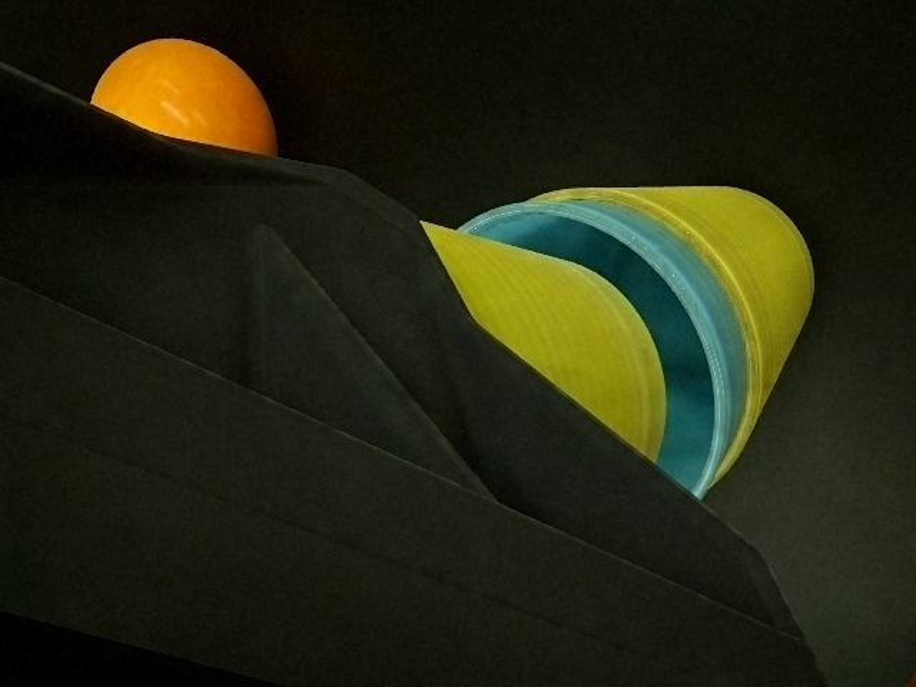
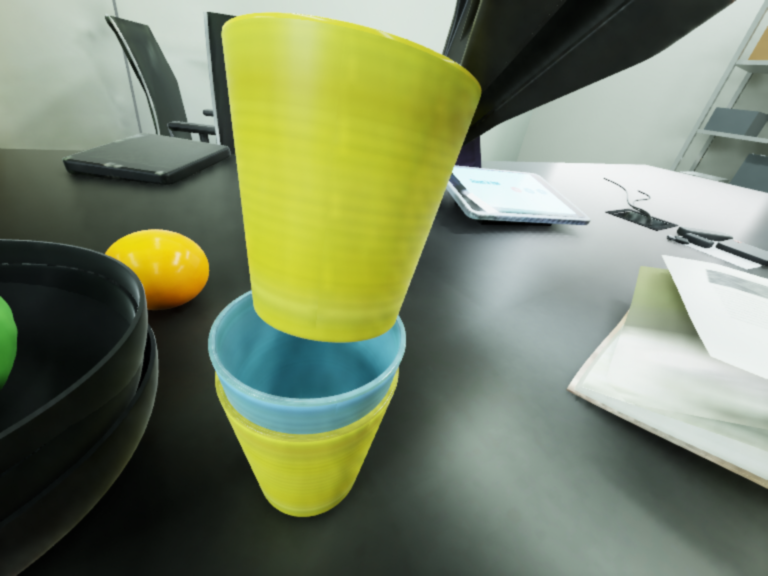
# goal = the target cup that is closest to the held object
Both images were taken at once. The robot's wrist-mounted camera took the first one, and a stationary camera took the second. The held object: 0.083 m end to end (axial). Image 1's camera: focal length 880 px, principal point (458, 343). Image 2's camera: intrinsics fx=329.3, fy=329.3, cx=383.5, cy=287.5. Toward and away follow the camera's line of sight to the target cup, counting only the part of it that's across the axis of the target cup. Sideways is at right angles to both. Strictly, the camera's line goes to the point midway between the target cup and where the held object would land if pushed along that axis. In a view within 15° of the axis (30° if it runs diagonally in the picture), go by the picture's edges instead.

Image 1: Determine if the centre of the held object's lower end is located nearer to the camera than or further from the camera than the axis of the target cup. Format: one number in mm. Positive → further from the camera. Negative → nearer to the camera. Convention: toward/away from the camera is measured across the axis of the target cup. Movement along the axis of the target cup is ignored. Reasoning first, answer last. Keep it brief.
Image 1: leading end at (545, 394), target cup at (548, 384)
Image 2: leading end at (327, 310), target cup at (313, 326)
Let g be the gap along the axis, d the offset away from image 1's camera, and s the offset downward in image 1
s ≈ 1.3 mm
In image 1 it looks 1.5 mm out along the axis: 0.6 g + 0.8 d = 1.5
In image 2 it looks 5.2 mm across the axis (right is positive): -1.0 d - 0.07 s = 5.2
Solving: g = 9.6 mm, d = -5.3 mm
Final answer: -5.3

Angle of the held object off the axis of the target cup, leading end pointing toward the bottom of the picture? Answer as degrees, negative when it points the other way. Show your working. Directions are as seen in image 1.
Leading end at (545, 394)
10 mm back along its center line: (516, 399)
If it were straight, that would be at (518, 411)
The difference has a component of 10.8 px toward the top of the picture
At about 5.19 px/mm, that's 10.8 / 5.19 = 2.1 mm
Its tail end leans asin(2.1 / 10) = 12° that way, so its leading end points toward the bottom of the picture
Final answer: 12

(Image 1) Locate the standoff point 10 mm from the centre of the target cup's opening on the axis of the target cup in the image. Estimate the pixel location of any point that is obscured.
(523, 400)

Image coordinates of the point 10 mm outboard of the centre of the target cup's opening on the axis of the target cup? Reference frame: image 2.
(314, 306)

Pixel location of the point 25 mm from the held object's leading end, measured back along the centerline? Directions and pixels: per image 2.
(335, 249)

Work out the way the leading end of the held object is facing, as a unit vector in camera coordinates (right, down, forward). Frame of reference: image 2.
[-0.18, 0.93, 0.32]

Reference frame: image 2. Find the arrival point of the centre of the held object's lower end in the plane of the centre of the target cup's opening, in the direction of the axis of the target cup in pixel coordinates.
(326, 328)

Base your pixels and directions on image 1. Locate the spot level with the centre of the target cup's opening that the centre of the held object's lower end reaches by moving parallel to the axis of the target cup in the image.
(568, 379)

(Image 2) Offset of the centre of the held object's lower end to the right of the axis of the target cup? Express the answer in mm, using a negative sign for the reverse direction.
5.3

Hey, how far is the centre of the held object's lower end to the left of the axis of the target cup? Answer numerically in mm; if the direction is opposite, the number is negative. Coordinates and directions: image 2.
-5.3

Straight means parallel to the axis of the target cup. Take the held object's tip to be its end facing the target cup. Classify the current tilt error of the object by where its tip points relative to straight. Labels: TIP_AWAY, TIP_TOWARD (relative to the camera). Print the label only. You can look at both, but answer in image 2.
TIP_TOWARD
